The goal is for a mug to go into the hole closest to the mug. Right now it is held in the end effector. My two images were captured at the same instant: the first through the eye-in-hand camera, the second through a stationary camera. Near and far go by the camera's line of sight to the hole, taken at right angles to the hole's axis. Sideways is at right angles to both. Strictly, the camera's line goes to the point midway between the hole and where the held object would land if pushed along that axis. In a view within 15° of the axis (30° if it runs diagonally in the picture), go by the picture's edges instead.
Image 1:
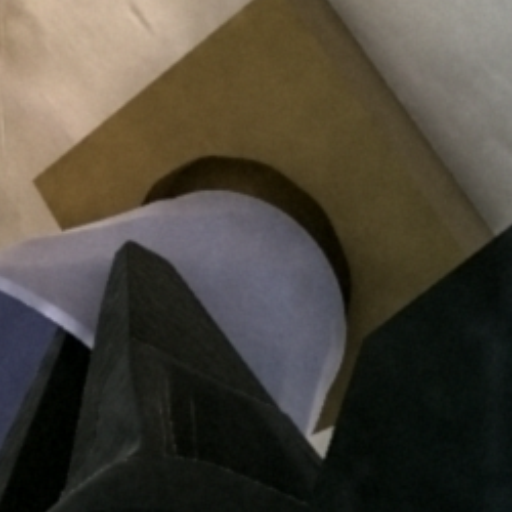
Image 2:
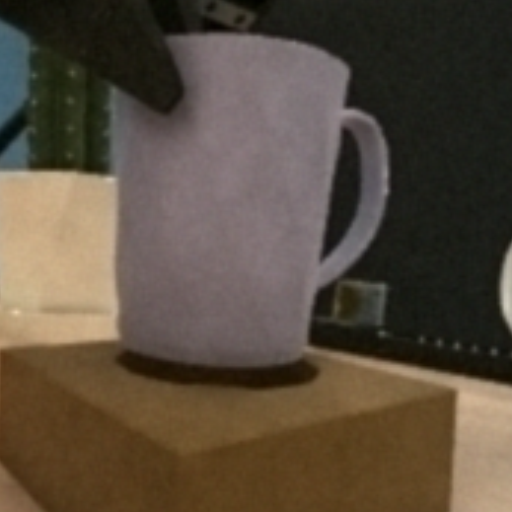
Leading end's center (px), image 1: x=232, y=302
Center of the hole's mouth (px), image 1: x=231, y=272
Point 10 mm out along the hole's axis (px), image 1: x=218, y=284
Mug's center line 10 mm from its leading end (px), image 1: x=218, y=315
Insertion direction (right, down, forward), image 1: [0.47, -0.14, 0.87]
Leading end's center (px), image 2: x=209, y=343
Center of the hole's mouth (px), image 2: x=216, y=362
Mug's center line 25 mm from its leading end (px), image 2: x=214, y=277
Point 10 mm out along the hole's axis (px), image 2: x=218, y=334
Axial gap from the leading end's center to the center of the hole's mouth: 5 mm
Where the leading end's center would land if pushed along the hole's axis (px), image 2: x=208, y=357
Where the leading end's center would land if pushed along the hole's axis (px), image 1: x=239, y=296

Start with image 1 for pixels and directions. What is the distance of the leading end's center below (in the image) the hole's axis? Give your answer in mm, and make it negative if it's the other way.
7

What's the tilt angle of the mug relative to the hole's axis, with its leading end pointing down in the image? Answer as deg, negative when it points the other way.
1

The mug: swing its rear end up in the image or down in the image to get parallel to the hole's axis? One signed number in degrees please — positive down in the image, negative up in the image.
1

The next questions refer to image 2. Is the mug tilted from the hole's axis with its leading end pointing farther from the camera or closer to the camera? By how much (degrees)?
1° farther

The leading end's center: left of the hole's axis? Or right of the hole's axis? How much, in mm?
3 mm left

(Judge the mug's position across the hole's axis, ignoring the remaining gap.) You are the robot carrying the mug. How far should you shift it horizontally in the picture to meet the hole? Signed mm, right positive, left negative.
+3 mm
